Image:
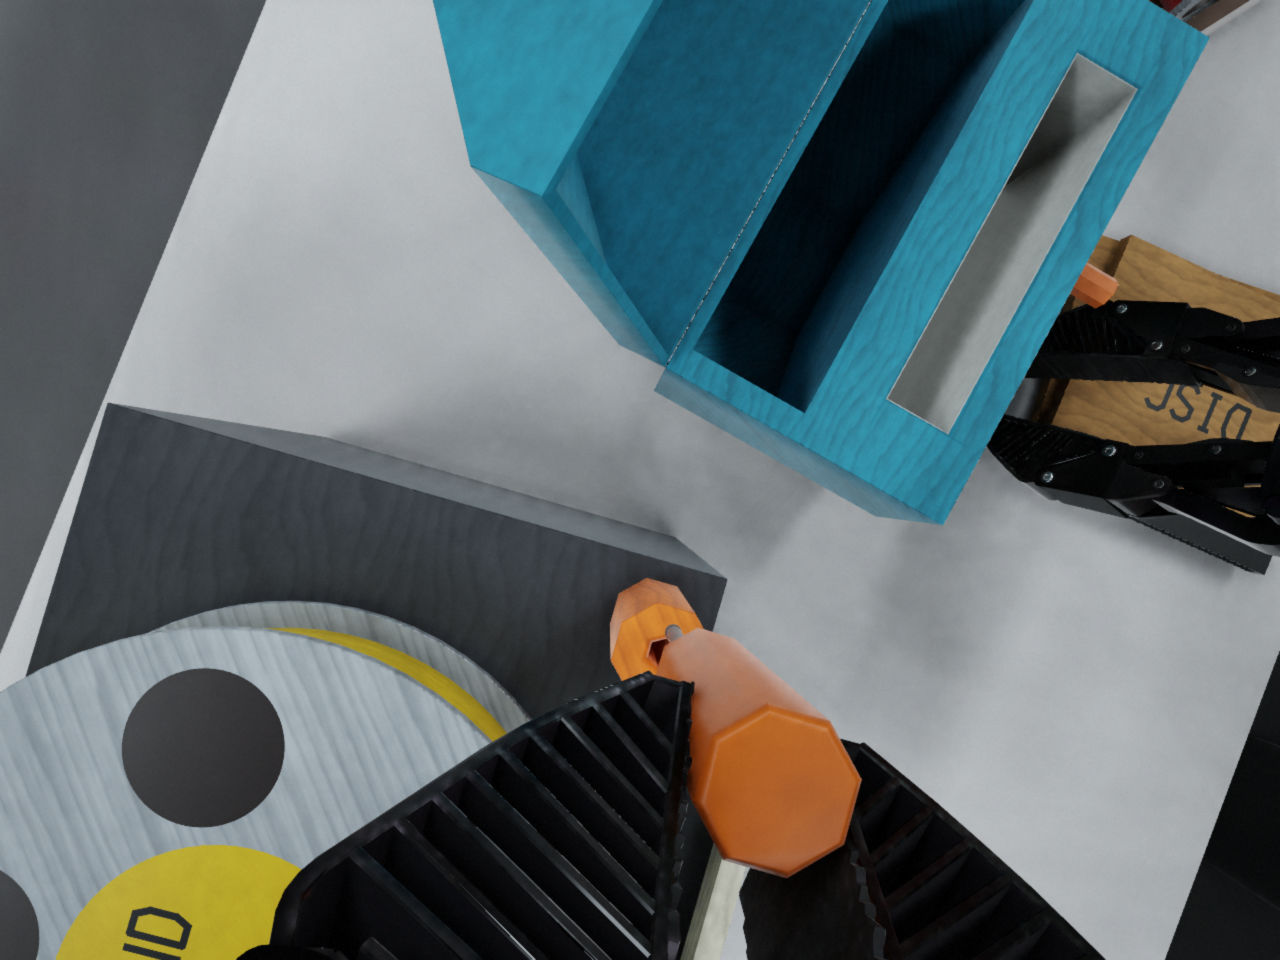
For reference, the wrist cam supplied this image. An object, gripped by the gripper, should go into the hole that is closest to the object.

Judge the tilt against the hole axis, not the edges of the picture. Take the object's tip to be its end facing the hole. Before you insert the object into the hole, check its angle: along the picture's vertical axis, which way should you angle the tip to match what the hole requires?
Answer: Up
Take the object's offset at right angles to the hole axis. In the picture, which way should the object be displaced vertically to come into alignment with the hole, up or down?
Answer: Down
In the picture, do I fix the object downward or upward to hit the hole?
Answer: Fix it downward in the picture.
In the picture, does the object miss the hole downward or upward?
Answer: It misses upward in the picture.
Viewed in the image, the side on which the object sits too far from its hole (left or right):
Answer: Right
